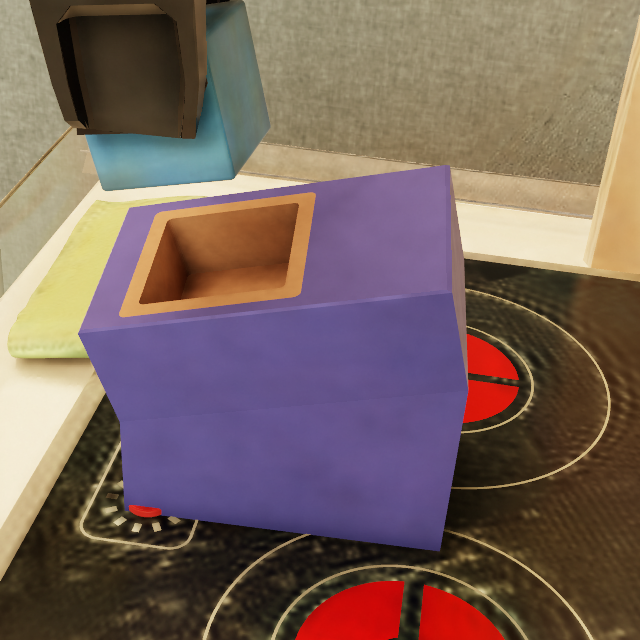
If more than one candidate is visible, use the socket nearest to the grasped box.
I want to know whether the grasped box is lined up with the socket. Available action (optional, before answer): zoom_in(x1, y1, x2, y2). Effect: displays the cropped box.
zoom_in(0, 90, 340, 430)
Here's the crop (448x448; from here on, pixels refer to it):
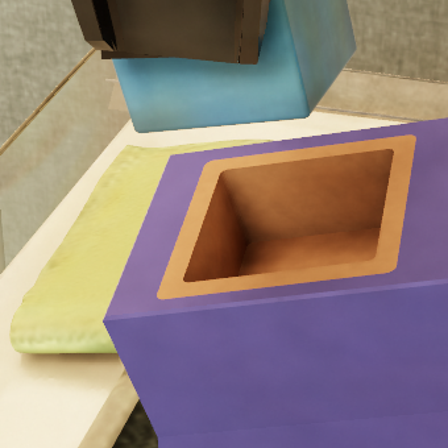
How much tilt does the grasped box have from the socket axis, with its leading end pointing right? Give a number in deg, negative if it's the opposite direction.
-3.7
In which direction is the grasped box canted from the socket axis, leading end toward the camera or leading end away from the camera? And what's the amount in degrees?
Toward, 9.0°
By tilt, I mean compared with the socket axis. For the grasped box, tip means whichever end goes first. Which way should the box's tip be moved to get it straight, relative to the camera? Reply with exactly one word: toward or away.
away
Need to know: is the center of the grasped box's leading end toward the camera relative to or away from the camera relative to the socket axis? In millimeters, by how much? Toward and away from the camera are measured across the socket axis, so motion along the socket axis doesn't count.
Toward, 0.5 mm
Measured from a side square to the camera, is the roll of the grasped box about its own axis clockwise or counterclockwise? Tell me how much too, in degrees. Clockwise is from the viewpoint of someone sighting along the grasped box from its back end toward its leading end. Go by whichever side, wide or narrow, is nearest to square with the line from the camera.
Clockwise, 24.6°
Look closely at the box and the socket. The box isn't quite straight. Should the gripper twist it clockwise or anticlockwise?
anticlockwise
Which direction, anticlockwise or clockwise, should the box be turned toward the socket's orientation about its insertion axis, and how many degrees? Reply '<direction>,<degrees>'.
anticlockwise,6.2
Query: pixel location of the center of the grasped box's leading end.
[251, 91]
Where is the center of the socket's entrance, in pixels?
[292, 212]
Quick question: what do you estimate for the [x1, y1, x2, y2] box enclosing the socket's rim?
[181, 147, 395, 283]
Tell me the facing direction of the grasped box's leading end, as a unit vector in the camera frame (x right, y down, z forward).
[0.18, 0.85, 0.49]
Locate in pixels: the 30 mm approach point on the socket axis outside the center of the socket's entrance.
[243, 67]
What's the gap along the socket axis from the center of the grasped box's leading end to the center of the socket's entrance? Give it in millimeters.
25.7 mm
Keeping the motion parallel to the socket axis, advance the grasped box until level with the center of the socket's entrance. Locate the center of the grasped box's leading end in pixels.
[292, 214]
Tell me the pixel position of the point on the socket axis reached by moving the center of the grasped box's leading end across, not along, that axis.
[251, 90]
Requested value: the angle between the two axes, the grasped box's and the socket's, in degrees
9.7°
